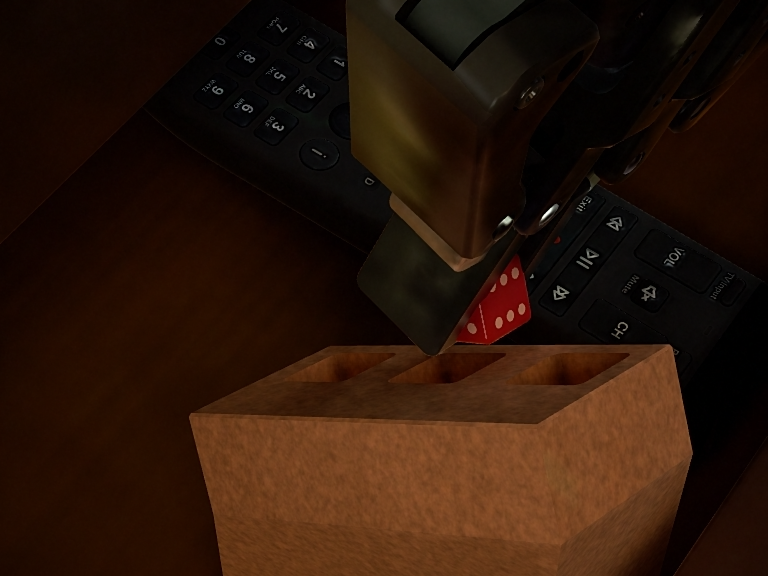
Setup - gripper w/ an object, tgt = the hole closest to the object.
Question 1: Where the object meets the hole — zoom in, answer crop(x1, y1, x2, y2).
crop(420, 200, 720, 500)
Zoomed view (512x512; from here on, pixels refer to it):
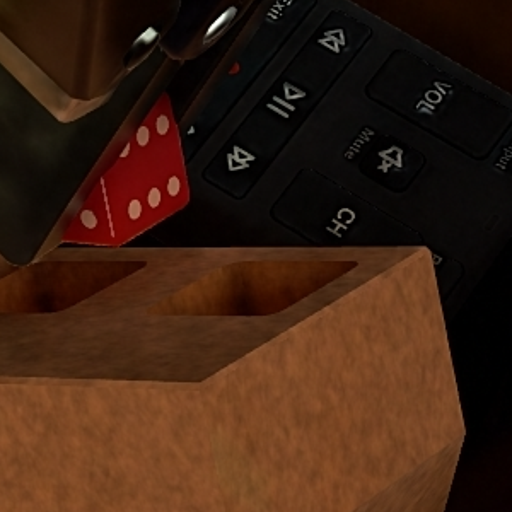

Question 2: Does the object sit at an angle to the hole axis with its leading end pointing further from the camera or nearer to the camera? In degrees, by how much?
further, 5°

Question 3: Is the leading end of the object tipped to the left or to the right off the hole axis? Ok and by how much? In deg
left, 1°

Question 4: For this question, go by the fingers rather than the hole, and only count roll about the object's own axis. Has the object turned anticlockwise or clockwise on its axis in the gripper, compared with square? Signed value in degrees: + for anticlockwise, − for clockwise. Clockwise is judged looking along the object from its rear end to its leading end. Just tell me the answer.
-2

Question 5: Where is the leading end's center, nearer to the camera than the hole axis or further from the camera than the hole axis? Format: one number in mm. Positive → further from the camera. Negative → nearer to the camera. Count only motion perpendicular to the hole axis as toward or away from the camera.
-1.8

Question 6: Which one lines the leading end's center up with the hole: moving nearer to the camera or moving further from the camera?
further

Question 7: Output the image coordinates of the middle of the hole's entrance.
(46, 286)

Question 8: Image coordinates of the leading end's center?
(108, 224)

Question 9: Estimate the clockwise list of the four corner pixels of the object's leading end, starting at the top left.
(19, 242), (97, 197), (197, 205), (120, 252)

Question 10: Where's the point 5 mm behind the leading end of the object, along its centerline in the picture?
(100, 181)

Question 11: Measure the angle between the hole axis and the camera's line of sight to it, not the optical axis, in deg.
75°

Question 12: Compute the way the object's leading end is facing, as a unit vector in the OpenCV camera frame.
[0.19, 0.94, 0.29]

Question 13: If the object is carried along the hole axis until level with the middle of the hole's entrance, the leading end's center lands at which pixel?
(119, 274)

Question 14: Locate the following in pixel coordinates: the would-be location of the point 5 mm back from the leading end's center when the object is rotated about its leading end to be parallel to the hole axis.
(99, 180)
